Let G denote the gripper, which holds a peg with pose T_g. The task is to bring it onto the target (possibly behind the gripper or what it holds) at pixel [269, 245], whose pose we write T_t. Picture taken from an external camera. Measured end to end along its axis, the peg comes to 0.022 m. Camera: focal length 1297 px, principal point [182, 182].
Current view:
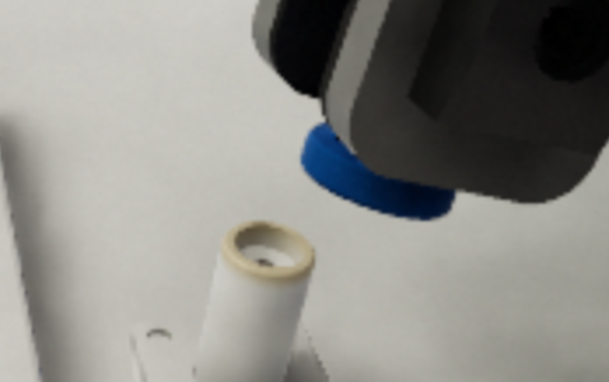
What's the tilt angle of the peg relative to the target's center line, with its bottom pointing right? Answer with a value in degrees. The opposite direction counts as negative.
-4
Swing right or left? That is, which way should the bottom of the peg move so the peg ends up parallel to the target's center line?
right
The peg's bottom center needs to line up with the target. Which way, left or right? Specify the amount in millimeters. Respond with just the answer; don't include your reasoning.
left, 7.5 mm
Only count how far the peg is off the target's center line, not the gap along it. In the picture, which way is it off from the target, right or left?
right
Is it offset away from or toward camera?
Away
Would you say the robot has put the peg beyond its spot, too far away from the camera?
Yes
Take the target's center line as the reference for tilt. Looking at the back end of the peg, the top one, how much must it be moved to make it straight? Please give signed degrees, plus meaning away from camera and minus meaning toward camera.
-14°
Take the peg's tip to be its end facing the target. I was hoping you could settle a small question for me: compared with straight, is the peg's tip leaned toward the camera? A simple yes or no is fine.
Yes
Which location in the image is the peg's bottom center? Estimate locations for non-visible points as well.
[373, 188]
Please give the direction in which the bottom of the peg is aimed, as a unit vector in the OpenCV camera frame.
[-0.26, 0.91, 0.32]
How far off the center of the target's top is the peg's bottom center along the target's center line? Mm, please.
4.4 mm
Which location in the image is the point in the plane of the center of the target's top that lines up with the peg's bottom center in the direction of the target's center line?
[362, 230]
